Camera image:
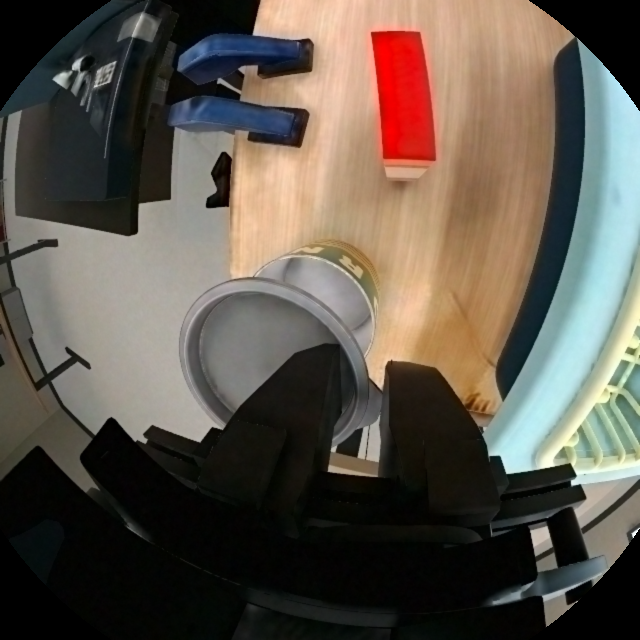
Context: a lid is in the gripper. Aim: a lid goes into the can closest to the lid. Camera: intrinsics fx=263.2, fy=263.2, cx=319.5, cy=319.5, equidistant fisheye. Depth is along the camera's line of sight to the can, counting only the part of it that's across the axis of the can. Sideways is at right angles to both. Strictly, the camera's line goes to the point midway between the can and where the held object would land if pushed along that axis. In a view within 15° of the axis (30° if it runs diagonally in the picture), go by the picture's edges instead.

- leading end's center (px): [271, 370]
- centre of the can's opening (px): [304, 324]
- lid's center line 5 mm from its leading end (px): [265, 378]
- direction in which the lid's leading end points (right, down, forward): [0.21, -0.35, 0.91]
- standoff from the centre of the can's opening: 0.037 m
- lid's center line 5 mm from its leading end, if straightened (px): [265, 379]
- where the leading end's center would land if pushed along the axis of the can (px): [304, 324]

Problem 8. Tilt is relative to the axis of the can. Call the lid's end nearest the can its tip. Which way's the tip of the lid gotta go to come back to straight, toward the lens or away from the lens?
Toward

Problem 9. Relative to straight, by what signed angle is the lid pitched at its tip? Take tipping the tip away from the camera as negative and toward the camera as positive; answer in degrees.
-5.5°
